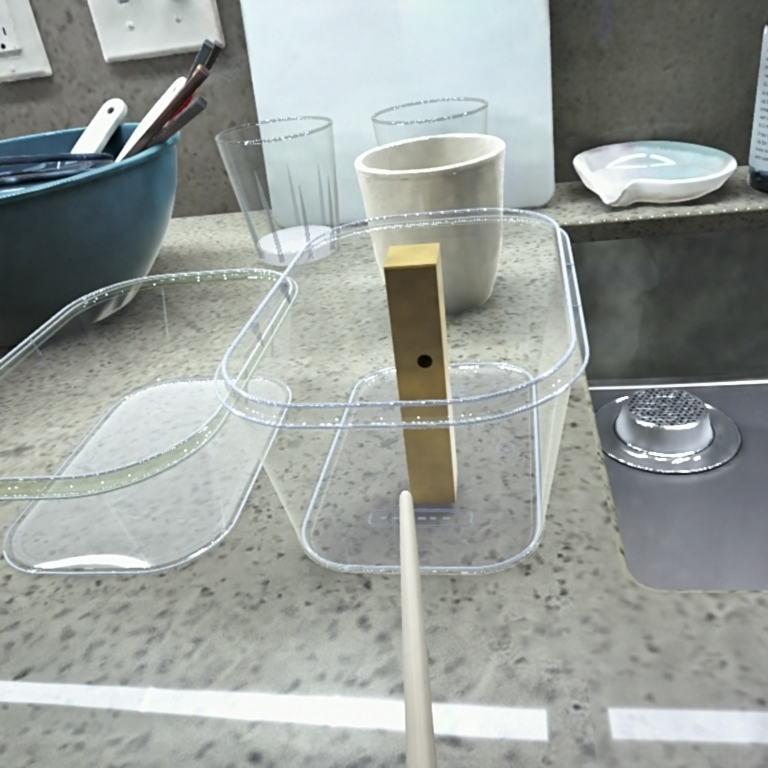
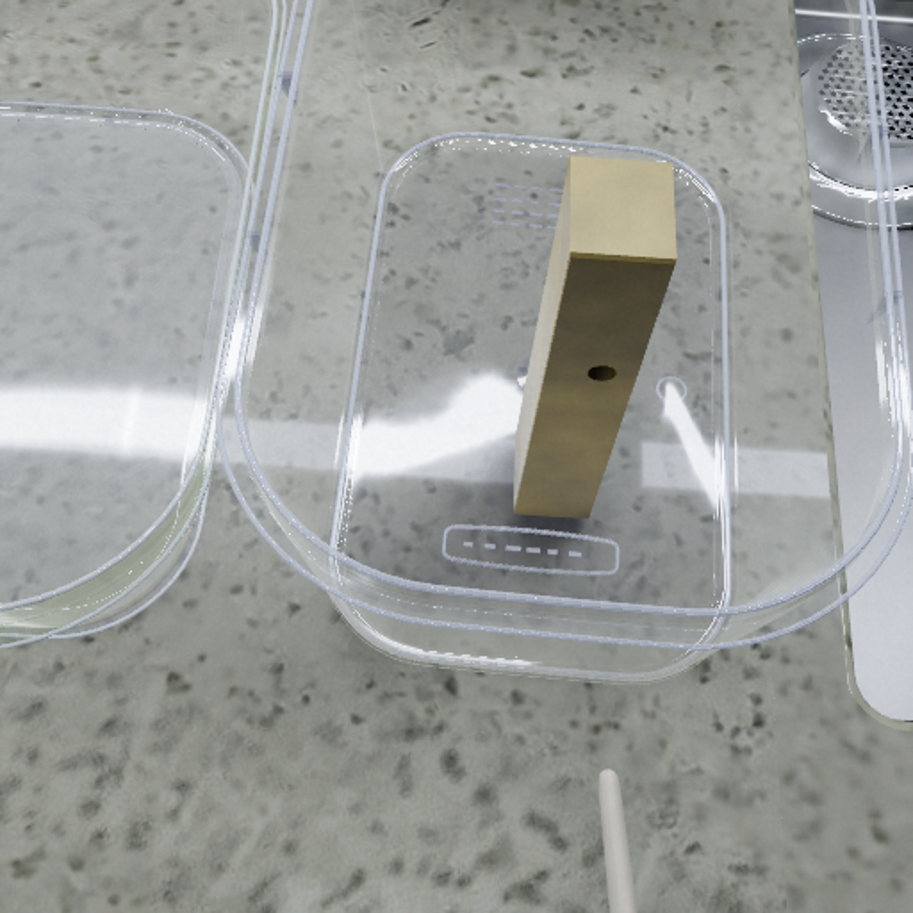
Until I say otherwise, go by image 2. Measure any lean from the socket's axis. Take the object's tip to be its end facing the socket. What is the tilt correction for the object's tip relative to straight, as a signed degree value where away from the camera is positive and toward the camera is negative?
+6°
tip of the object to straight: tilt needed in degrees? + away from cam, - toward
+6°
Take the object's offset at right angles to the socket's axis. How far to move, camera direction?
1 mm away from the camera.
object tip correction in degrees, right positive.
6
